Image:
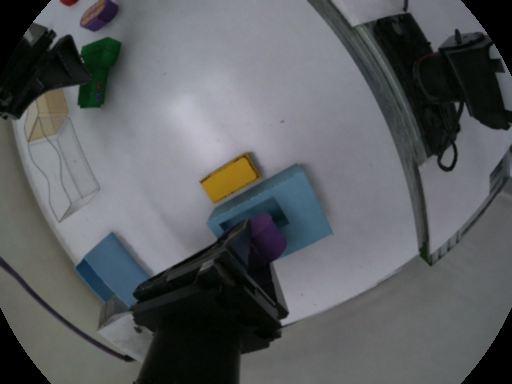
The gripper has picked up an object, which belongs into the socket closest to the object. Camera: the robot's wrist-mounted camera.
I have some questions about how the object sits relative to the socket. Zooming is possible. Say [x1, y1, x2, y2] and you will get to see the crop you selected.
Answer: [200, 150, 320, 270]
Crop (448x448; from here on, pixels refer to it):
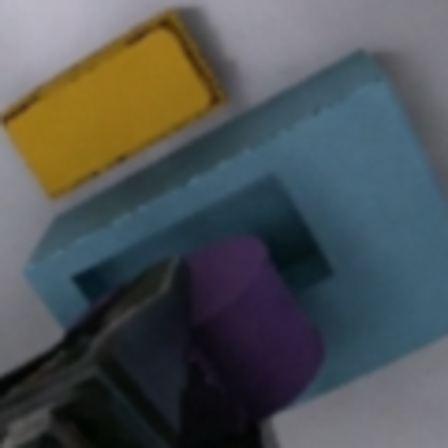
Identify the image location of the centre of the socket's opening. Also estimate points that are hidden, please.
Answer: (201, 277)
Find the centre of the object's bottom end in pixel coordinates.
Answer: (199, 305)
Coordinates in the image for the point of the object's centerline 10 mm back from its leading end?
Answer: (193, 326)
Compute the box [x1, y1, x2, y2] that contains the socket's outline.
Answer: [70, 170, 335, 368]
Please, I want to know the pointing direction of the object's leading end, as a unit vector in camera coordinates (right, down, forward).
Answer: [0.15, -0.40, 0.90]
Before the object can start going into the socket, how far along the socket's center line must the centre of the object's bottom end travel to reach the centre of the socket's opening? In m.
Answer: 0.0051 m
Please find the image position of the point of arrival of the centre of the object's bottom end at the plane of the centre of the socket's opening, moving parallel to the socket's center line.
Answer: (201, 296)
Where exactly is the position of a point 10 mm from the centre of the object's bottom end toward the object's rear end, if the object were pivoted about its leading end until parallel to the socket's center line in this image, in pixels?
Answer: (197, 323)
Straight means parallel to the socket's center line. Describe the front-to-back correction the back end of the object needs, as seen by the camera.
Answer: Leaning toward the camera
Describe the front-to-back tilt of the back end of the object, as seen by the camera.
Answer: Leaning away from the camera
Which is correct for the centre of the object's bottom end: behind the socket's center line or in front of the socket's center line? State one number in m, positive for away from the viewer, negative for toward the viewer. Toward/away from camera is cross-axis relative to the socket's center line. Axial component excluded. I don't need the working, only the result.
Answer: 0.0062
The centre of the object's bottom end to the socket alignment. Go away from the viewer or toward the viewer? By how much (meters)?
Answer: 0.0062 m toward
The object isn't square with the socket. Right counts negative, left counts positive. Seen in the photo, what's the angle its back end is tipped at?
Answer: 4.9°
